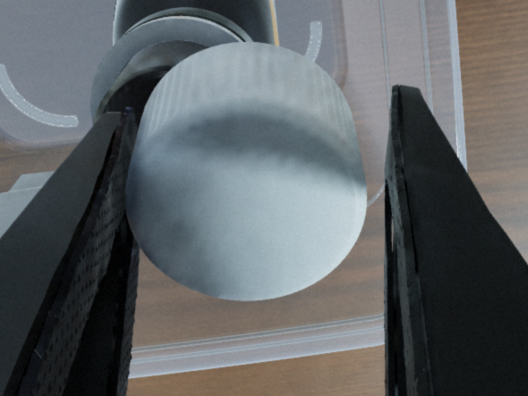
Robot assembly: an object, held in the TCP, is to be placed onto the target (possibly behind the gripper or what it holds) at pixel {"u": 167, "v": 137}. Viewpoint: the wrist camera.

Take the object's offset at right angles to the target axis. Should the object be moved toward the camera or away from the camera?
away from the camera

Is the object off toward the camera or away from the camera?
toward the camera

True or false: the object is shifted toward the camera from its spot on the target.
True

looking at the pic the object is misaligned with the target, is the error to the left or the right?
to the right

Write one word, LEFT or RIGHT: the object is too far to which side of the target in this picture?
RIGHT

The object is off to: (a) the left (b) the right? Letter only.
b

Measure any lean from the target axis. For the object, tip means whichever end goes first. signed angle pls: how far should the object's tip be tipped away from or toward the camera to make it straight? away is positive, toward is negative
+12°

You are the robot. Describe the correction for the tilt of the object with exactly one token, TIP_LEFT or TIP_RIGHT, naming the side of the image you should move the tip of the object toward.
TIP_RIGHT
